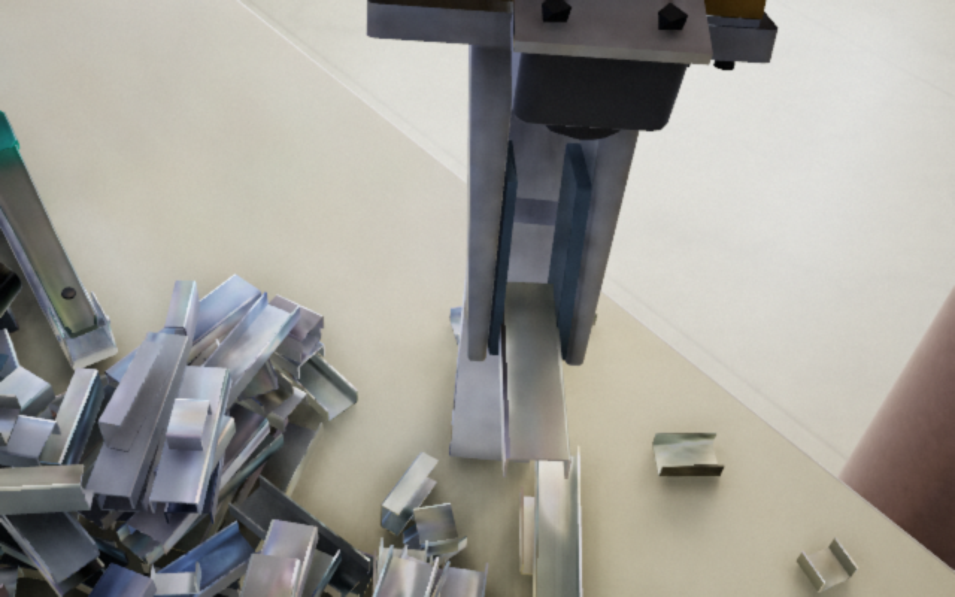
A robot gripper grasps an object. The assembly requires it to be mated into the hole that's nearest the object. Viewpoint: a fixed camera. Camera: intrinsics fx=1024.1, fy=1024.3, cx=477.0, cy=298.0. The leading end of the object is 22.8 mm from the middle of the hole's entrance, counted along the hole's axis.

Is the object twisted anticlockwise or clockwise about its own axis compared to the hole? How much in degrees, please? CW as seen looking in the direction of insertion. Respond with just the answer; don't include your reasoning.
1° anticlockwise
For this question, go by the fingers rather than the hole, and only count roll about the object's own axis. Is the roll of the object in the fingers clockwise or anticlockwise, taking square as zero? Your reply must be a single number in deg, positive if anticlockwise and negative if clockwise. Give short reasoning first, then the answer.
Across its leading end, its midline runs from (498, 291) to (553, 293)
Square in the fingers, that would run from (498, 290) to (553, 293)
So it's rolled about 1° anticlockwise
Answer: +1
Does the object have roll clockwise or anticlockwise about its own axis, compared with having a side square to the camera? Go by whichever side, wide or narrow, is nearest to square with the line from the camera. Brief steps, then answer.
Across its leading end, its midline runs from (498, 291) to (553, 293)
Square to the camera, that would run from (498, 294) to (554, 290)
So it's rolled about 8° clockwise
Answer: Clockwise
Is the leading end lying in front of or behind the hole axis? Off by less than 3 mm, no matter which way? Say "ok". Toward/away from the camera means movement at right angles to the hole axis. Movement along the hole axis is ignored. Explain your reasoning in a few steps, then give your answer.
Leading end at (526, 292), hole at (530, 211)
Gap along the axis ≈ 22.8 mm
Pushed straight in, it lands at (528, 223)
Its miss has a component of 11.6 px away from the viewer
Scale that way ≈ 3.08 px/mm
Offset = 11.6 / 3.08 = 3.8 mm
Answer: Behind
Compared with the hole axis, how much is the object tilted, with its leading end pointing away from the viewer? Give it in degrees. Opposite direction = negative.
+3
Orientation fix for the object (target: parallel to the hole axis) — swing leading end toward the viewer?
Yes
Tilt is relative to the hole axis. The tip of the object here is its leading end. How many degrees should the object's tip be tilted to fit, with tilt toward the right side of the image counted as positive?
4°
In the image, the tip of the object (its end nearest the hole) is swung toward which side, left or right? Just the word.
left
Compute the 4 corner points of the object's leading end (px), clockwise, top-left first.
(499, 281), (555, 283), (552, 303), (497, 301)
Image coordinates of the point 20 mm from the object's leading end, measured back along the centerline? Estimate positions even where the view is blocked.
(530, 357)
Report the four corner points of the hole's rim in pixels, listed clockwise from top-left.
(501, 196), (562, 201), (558, 226), (498, 220)
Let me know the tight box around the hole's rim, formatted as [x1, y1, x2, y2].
[498, 196, 562, 226]
